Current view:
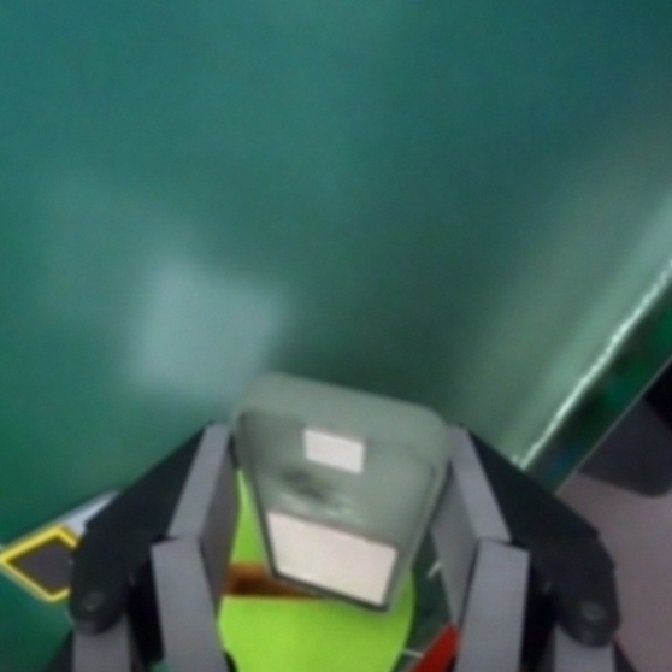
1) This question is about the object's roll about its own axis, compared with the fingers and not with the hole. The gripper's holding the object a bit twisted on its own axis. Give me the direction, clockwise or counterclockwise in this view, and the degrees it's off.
Clockwise, 16.7°

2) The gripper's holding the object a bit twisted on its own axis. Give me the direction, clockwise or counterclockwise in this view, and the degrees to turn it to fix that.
Counterclockwise, 16.7°

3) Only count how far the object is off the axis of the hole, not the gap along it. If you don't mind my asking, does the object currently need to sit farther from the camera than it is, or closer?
farther

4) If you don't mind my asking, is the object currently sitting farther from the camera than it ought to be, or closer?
closer

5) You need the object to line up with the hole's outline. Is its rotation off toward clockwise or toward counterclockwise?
It's off toward clockwise.

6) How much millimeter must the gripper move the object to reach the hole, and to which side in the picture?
17 mm to the left
